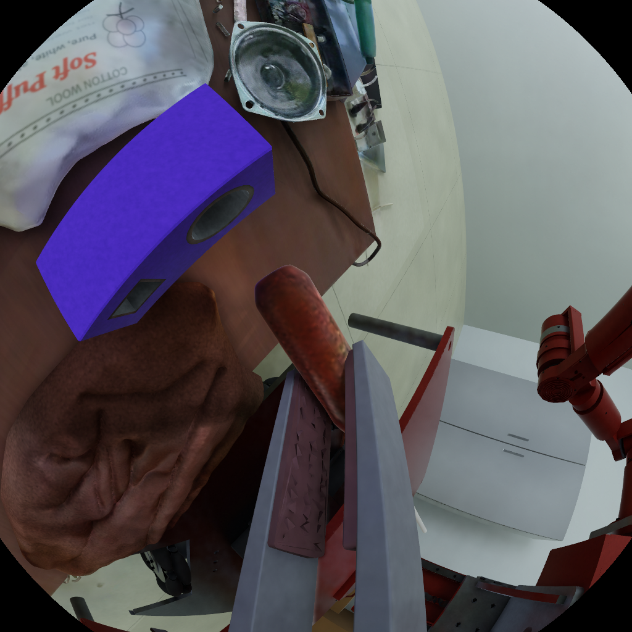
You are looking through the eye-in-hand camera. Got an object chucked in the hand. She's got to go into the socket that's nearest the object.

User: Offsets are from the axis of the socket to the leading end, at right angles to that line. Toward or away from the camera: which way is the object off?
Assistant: Away from the camera
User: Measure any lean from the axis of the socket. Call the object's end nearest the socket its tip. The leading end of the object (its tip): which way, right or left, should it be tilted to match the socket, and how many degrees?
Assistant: Left, 9°
